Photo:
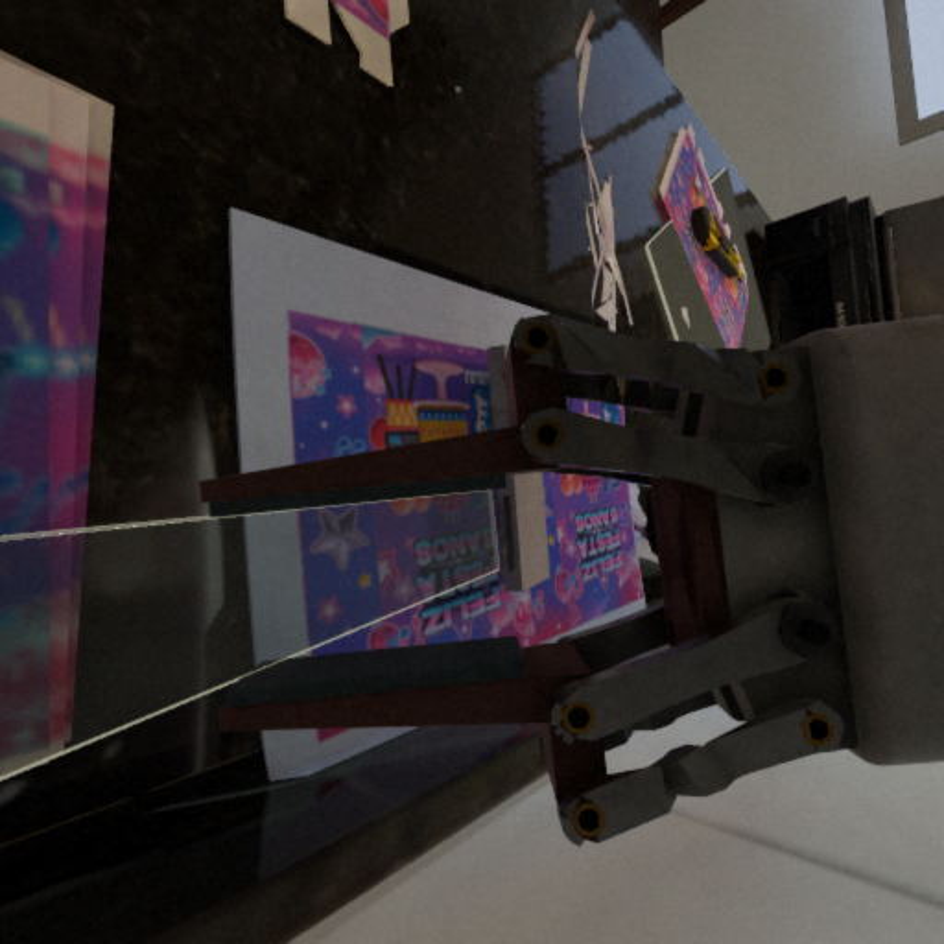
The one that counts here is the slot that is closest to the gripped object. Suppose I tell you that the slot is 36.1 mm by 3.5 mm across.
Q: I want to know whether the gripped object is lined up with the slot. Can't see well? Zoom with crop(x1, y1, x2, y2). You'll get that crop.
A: crop(310, 380, 550, 620)
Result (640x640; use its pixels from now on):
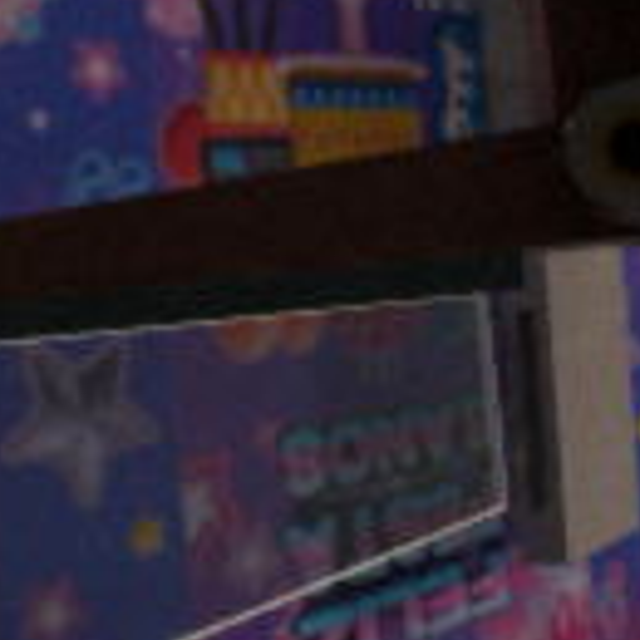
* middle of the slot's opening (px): [532, 412]
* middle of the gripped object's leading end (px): [491, 398]
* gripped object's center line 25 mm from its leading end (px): [417, 417]
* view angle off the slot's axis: 24°
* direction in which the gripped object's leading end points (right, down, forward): [0.46, -0.02, 0.89]
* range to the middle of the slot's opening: 25.1 cm
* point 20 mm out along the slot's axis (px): [483, 424]
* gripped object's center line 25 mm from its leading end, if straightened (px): [418, 415]
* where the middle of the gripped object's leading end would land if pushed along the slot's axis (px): [544, 386]
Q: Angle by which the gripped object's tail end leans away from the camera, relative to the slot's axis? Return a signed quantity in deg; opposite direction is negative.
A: 1
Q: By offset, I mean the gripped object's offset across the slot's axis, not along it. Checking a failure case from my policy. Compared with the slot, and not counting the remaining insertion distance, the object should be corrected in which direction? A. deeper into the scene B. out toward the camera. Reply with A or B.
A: A
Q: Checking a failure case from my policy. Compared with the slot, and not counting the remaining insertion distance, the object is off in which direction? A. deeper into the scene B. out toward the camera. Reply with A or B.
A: B
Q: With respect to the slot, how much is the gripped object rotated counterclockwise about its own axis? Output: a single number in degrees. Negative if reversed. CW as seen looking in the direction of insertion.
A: 2
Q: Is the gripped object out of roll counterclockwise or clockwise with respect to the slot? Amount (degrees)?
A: 2° counterclockwise
